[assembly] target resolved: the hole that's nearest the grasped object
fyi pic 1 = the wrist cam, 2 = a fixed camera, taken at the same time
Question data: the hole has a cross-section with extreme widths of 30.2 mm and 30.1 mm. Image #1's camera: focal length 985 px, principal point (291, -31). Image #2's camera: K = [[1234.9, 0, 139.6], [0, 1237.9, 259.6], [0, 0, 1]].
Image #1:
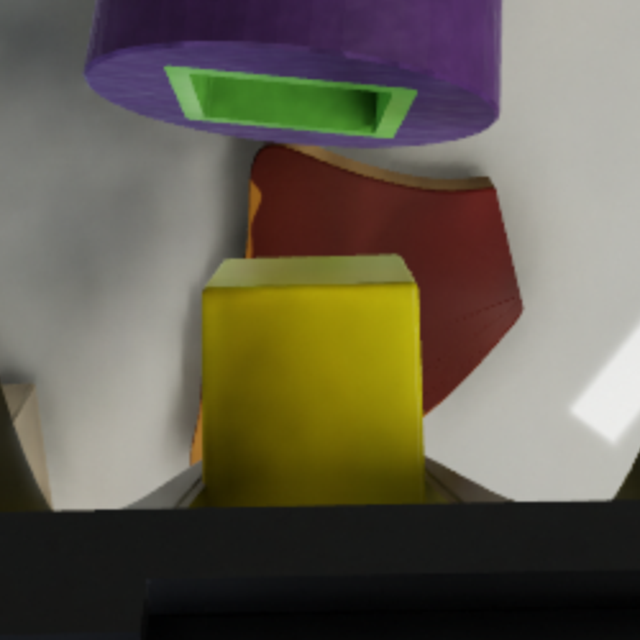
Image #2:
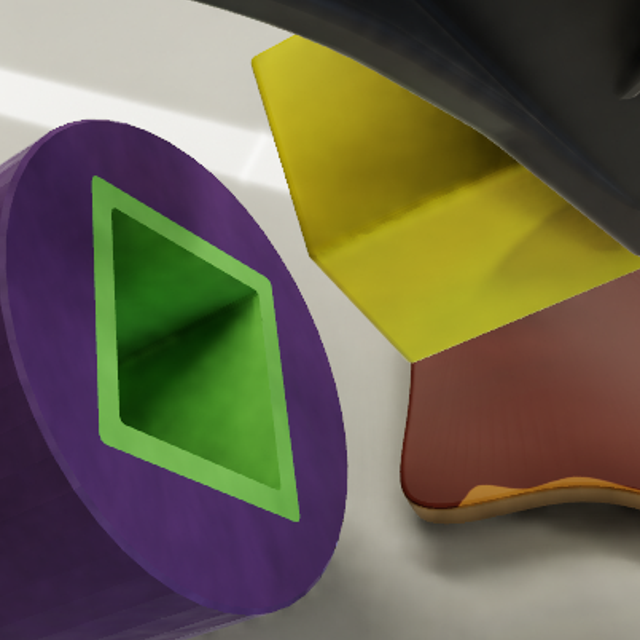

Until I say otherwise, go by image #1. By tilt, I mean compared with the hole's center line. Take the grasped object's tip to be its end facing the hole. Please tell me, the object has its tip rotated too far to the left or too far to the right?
Too far to the left.
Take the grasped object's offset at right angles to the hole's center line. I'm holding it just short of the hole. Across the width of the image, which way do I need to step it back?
To the left.
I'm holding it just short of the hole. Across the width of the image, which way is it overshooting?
To the right.
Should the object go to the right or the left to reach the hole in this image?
The left
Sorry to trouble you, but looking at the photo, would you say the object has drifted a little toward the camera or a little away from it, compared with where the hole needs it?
toward
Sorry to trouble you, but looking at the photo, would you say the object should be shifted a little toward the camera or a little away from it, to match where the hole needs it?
away
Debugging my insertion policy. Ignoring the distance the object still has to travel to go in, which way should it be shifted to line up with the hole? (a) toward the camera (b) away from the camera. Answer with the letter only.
b
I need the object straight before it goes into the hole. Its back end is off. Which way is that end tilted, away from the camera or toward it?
Away from the camera.
